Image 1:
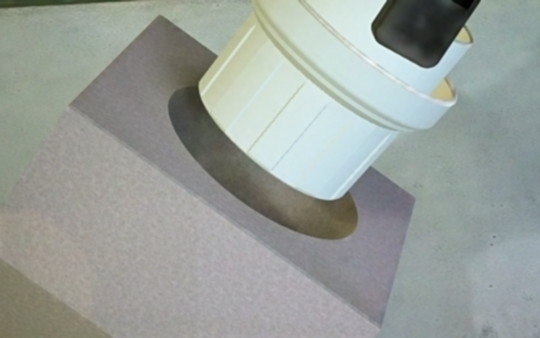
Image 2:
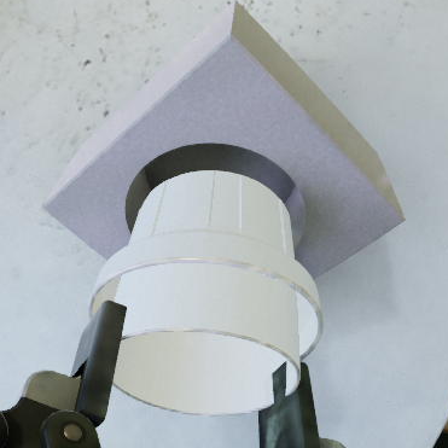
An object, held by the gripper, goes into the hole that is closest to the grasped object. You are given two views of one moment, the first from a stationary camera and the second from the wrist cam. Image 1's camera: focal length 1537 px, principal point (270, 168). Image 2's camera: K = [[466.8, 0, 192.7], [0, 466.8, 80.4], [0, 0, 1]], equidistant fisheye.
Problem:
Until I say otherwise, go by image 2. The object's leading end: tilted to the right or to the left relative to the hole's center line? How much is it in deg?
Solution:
left, 1°
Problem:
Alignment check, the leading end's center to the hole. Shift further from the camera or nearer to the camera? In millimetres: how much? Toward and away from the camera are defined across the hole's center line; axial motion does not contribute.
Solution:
further, 4 mm
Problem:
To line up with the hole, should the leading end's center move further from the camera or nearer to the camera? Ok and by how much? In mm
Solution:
further, 4 mm
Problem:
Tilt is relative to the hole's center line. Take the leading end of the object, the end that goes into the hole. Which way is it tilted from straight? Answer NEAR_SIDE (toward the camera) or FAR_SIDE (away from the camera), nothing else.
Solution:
NEAR_SIDE
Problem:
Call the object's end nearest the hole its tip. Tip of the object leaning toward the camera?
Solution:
Yes
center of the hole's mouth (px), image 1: (264, 160)
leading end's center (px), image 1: (269, 139)
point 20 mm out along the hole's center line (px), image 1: (299, 113)
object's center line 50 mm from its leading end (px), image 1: (369, 19)
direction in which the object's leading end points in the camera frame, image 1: [-0.61, 0.73, 0.31]
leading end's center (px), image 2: (214, 227)
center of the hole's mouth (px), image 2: (214, 221)
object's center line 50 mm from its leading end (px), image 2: (203, 339)
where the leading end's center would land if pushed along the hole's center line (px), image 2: (215, 215)
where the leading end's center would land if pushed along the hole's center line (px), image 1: (256, 157)
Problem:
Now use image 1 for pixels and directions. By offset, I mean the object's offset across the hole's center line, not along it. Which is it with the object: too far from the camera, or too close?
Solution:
Too close to the camera, 2 mm.
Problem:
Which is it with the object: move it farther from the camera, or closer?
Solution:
Move it farther from the camera, 2 mm.
